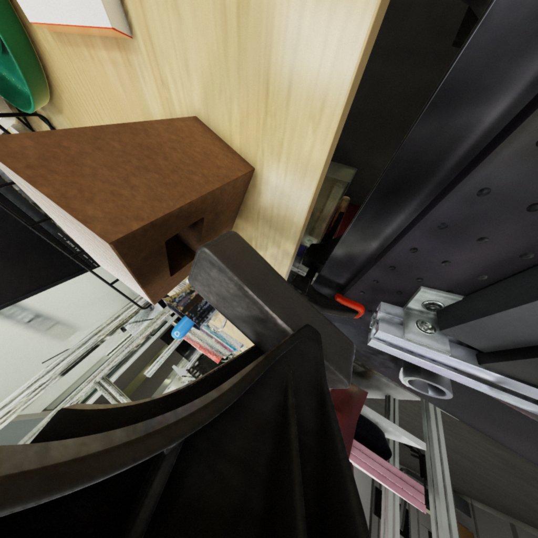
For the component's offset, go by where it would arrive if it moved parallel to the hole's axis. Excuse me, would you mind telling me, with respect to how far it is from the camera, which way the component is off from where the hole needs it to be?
Too near the camera
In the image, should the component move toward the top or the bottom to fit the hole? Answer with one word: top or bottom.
bottom
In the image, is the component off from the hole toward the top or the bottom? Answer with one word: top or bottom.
top
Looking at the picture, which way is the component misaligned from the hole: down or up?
Up
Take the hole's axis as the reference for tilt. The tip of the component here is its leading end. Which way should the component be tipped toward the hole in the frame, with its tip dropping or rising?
dropping
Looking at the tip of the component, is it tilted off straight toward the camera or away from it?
Away
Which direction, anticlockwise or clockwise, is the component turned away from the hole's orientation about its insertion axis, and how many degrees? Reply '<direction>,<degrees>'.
clockwise,10
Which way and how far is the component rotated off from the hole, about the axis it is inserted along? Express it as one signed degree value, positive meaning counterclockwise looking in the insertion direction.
-10°
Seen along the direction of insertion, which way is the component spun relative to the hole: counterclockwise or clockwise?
It's spun clockwise.
